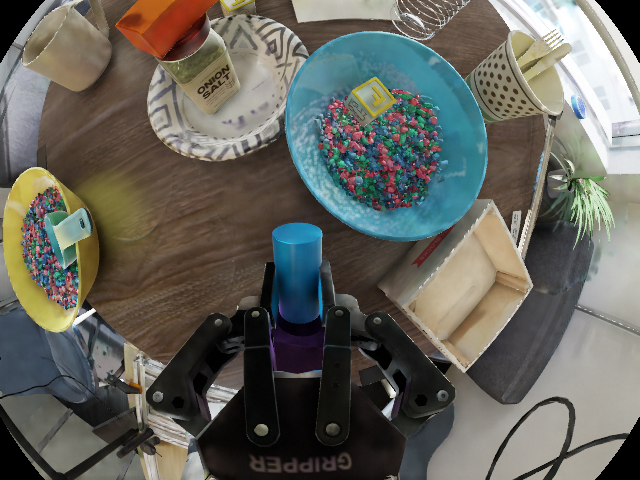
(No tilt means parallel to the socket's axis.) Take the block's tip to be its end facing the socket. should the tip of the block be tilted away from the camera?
no
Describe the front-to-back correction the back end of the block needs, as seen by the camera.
Leaning away from the camera
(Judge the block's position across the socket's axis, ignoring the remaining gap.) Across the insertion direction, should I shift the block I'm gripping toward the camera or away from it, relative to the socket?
I should shift it toward the camera.
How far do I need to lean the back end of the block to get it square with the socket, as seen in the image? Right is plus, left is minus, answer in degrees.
8.7°
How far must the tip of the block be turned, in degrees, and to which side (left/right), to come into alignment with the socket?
8.7 degrees, left
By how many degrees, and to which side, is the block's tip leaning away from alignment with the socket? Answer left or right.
8.7 degrees, right
